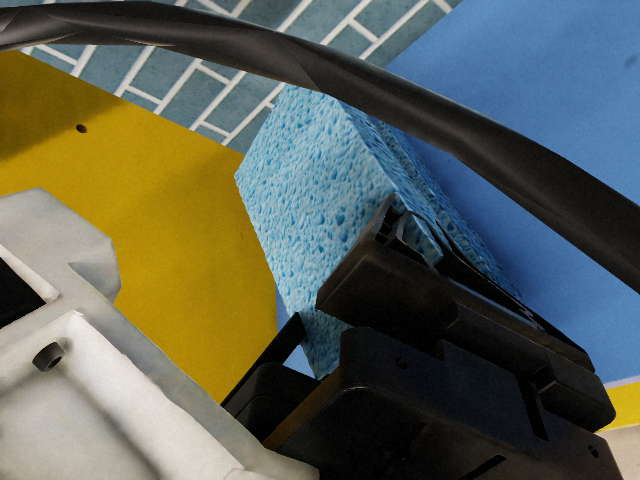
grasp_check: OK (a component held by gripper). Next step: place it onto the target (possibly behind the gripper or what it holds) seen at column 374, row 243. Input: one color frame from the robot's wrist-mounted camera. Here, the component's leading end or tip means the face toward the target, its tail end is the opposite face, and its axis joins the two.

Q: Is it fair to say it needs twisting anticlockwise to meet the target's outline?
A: Yes

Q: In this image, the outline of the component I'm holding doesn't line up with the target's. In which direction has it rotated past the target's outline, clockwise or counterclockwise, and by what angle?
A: Clockwise, 2°.

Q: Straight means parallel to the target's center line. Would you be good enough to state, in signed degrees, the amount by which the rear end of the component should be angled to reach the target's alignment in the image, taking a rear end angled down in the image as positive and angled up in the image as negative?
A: -10°

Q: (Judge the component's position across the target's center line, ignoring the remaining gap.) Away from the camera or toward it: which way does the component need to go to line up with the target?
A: away

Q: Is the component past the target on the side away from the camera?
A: No

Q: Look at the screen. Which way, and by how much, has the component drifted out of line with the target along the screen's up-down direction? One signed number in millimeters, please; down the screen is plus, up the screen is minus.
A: -7.4 mm

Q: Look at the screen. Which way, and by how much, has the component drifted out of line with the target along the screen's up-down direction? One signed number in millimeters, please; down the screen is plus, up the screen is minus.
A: -7.4 mm

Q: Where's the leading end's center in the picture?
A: (335, 209)

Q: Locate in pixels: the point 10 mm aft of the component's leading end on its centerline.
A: (316, 206)

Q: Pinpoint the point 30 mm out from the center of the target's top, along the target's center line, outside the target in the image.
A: (328, 225)

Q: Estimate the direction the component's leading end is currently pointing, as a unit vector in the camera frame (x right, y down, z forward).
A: [0.78, 0.09, 0.62]

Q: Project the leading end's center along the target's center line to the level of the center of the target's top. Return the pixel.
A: (386, 231)

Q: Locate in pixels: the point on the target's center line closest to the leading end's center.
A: (323, 223)

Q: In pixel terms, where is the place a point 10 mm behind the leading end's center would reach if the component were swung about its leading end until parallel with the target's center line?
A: (317, 202)
